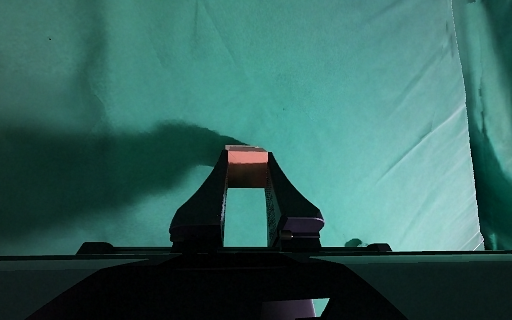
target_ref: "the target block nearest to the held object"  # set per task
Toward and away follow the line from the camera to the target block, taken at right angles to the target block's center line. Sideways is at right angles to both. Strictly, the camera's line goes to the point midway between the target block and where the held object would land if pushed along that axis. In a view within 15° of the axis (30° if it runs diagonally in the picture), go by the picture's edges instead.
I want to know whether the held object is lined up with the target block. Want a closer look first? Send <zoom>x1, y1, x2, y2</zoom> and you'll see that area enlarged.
<zoom>200, 120, 300, 220</zoom>
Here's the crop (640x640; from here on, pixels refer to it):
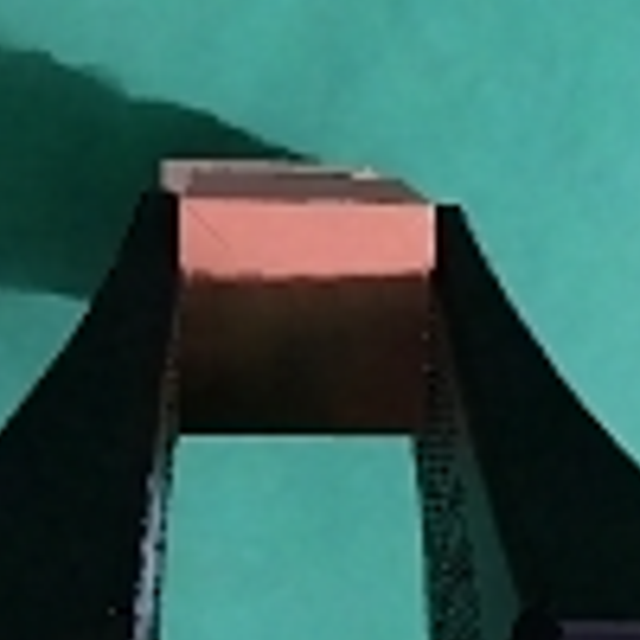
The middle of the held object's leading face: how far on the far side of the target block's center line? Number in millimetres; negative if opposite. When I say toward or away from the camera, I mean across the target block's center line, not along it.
0.1
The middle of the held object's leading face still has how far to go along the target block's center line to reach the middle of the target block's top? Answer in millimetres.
Hard to tell from this far: roughly 0 to 15 mm. A closer look would help.
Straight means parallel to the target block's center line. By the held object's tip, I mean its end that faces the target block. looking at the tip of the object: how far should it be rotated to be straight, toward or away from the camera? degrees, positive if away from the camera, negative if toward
-10°
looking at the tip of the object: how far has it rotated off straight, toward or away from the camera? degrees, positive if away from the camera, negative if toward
+10°
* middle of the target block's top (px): (287, 267)
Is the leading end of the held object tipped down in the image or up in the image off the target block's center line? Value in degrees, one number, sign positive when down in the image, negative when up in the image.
-9
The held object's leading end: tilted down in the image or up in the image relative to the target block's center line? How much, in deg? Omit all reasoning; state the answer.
9° up
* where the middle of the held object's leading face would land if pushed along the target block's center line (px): (288, 267)
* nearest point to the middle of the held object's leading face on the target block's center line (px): (295, 272)
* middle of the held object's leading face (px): (295, 271)
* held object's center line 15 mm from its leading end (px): (300, 294)
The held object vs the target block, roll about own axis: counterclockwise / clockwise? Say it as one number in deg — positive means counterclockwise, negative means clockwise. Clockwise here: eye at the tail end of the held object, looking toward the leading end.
1
